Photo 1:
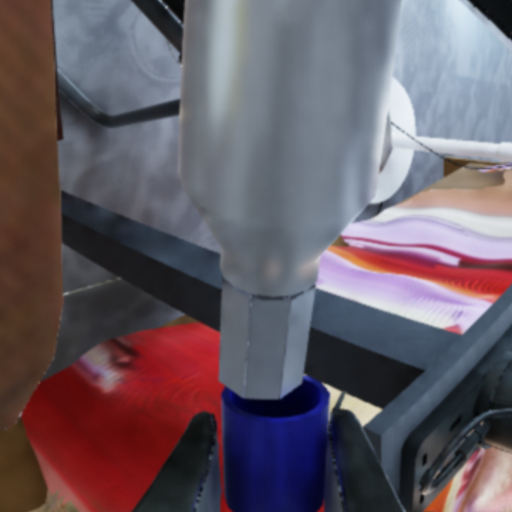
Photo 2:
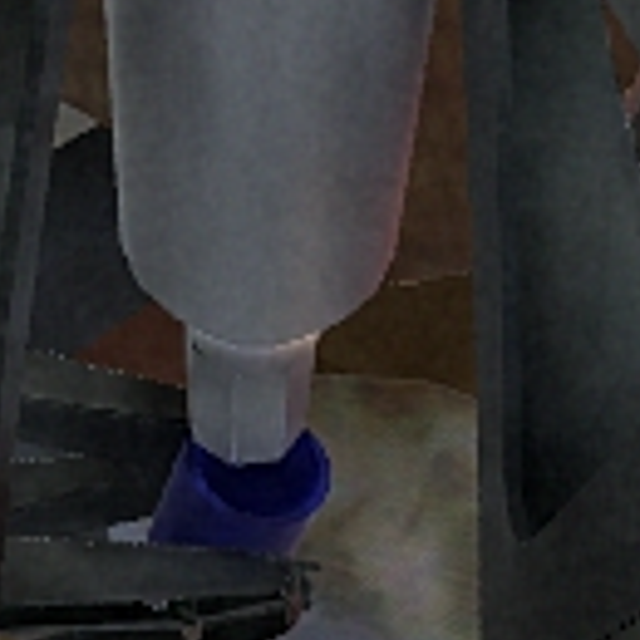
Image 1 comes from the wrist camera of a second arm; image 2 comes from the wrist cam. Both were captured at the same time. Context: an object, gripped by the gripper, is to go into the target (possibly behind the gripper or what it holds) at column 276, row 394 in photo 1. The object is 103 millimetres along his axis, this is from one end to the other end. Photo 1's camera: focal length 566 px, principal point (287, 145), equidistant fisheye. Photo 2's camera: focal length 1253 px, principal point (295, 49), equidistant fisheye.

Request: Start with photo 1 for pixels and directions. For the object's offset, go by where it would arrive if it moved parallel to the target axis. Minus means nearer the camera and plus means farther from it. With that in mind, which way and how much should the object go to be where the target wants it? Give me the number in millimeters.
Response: +2.8 mm
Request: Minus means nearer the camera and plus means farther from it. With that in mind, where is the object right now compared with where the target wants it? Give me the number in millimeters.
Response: -2.8 mm
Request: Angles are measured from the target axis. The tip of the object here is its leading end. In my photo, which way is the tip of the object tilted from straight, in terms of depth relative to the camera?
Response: Away from the camera
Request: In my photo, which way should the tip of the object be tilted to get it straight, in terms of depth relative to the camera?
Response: Toward the camera
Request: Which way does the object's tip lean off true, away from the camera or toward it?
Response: Away
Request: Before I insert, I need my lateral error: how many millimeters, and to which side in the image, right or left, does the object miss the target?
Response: 2.6 mm, left
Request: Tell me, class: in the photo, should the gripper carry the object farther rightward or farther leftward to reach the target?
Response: It should carry it farther rightward.
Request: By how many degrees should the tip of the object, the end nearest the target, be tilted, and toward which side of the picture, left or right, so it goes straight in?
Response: 3.7° to the right
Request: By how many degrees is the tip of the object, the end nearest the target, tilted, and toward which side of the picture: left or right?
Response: 3.7° to the left
